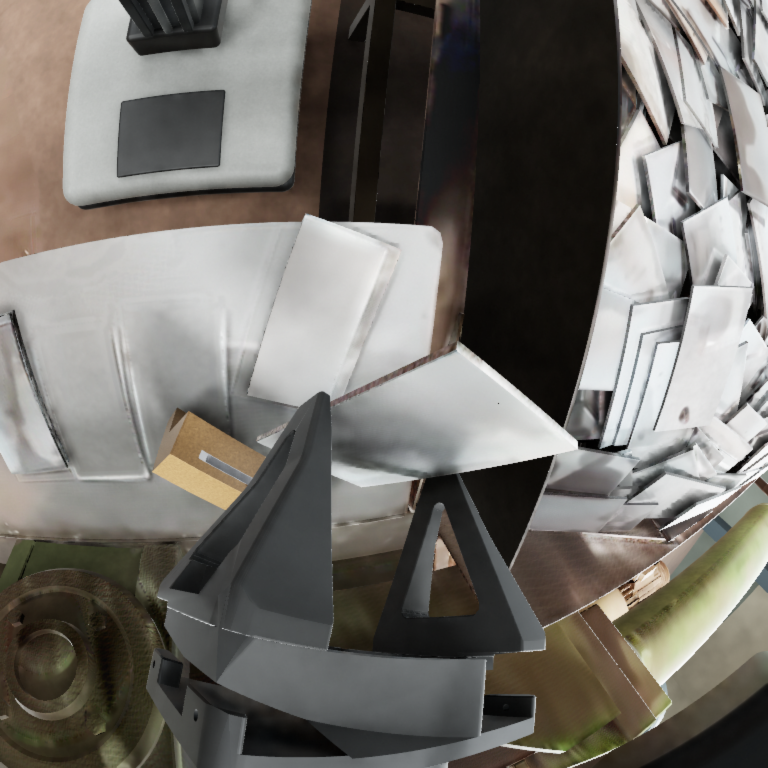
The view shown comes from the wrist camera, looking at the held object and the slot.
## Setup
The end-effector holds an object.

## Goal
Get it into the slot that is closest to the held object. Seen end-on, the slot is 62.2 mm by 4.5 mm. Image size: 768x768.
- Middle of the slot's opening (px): (257, 485)
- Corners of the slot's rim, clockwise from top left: (208, 454), (303, 504), (302, 511), (205, 461)
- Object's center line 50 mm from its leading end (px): (377, 448)

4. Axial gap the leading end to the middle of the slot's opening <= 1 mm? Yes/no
No
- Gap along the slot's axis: 36.1 mm
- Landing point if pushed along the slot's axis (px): (272, 483)
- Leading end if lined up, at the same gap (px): (296, 465)

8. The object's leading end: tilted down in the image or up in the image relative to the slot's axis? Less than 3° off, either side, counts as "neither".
Up

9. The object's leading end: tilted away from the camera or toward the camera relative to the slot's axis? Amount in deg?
Away, 15°

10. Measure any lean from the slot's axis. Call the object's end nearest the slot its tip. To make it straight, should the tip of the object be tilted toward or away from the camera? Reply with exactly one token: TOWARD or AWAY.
TOWARD

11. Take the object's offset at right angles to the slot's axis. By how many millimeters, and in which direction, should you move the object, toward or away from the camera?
9.6 mm toward the camera

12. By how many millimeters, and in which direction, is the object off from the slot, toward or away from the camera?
9.6 mm away from the camera

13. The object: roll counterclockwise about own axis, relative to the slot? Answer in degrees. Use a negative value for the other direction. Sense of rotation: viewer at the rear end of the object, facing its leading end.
3

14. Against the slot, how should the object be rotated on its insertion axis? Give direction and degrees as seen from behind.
Clockwise 3°
